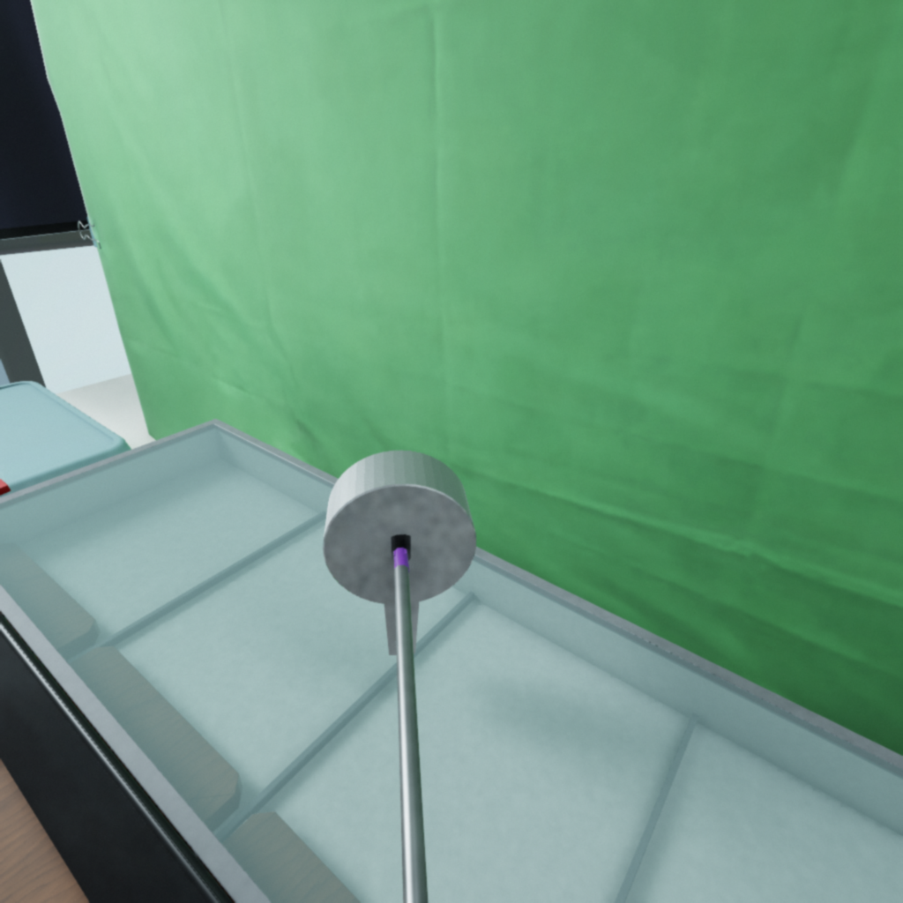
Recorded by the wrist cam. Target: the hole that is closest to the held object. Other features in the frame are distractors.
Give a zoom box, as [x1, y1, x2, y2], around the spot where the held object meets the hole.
[300, 480, 470, 650]
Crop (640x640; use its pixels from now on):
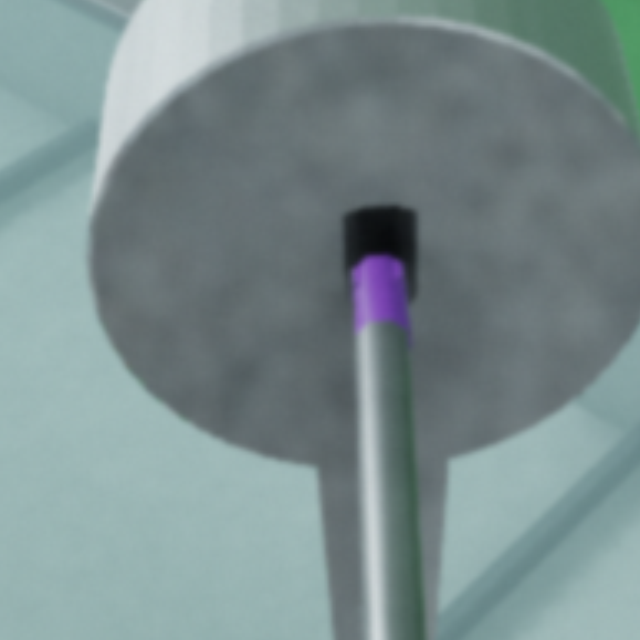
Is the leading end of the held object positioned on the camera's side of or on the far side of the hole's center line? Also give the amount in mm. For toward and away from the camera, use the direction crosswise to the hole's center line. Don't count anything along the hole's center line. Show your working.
Leading end at (382, 296), hole at (380, 261)
Gap along the axis ≈ 12.2 mm
Pushed straight in, it lands at (378, 221)
Its miss has a component of 39.7 px towards the camera
Scale that way ≈ 7.33 px/mm
Offset = 39.7 / 7.33 = 5.4 mm
Answer: camera's side, 5.4 mm
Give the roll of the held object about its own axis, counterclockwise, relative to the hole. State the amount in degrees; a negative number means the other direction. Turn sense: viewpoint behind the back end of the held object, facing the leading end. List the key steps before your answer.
Across its leading end, its midline runs from (358, 299) to (407, 293)
Matched to the hole, that would run from (358, 297) to (407, 295)
So it's rolled about 5° counterclockwise
Answer: 5
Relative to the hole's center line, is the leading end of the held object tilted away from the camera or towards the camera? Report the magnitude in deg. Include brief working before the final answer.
If it were straight, the held object would be seen about 40° from end-on
It's seen about 41° from end-on
Its back end leans 41 - 40 = 1° away from the camera, so its leading end points towards the camera
Answer: towards, 1°
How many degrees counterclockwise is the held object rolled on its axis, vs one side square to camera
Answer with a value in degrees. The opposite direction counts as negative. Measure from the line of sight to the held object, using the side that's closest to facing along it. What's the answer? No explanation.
4
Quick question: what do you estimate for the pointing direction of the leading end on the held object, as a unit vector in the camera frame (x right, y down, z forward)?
[-0.11, -0.49, 0.86]
